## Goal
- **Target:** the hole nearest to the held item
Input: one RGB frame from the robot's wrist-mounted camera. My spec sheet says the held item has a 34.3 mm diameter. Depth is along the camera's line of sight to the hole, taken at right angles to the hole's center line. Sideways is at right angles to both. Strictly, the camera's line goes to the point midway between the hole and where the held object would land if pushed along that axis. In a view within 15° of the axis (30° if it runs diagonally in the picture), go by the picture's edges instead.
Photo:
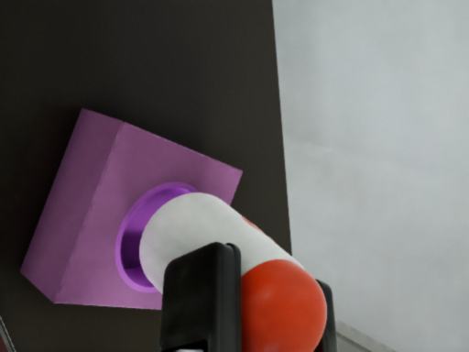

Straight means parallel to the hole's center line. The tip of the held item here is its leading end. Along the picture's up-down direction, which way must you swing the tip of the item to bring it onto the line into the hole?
Downward
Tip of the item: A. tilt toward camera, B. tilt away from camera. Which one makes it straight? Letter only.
A
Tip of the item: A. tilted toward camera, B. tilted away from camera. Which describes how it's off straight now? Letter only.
B
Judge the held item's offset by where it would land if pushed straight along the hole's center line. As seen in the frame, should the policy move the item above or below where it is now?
Below
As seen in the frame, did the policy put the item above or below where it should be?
Above
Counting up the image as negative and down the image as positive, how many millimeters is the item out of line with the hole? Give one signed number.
-2.5 mm
